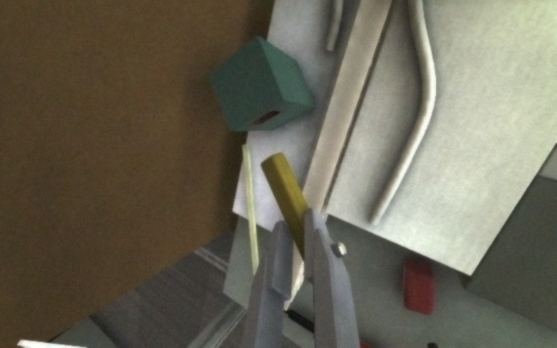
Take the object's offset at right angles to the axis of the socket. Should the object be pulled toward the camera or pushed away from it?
pushed

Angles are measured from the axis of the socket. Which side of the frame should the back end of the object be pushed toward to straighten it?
Left

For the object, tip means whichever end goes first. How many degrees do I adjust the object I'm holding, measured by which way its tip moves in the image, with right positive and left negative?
2°

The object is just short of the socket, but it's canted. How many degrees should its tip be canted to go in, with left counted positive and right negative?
-2°

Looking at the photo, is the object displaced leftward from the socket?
Yes

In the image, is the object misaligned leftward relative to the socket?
Yes

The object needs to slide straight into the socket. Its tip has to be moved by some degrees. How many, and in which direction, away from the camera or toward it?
4 degrees, toward the camera.

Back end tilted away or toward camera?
toward
